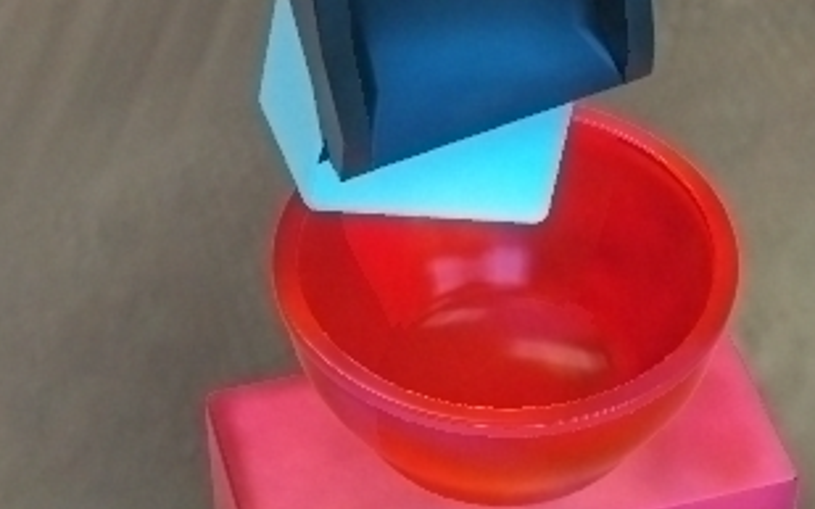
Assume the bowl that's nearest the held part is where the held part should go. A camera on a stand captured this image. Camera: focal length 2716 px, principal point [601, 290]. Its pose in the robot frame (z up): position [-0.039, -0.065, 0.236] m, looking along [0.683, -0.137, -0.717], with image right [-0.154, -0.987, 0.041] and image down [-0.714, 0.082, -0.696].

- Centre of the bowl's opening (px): [506, 250]
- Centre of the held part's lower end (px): [398, 165]
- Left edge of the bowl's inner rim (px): [295, 249]
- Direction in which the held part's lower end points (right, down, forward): [-0.21, 0.88, 0.43]
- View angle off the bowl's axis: 45°
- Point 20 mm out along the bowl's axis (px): [510, 102]
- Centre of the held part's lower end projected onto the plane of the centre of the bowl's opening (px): [400, 265]
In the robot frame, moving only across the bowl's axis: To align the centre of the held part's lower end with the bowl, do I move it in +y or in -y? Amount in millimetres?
-y, 10.9 mm
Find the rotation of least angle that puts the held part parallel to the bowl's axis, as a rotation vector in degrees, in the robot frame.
[-13, -17, 0]
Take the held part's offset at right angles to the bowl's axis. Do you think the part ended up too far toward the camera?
Yes
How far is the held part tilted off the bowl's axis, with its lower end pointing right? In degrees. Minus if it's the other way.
-11
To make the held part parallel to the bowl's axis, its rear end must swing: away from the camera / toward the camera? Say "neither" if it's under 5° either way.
Toward
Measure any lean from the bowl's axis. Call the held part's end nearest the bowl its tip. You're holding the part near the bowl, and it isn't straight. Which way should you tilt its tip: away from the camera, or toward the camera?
away
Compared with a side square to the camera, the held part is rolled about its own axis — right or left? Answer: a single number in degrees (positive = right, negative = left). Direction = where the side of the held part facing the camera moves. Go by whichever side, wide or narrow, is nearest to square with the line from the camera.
18
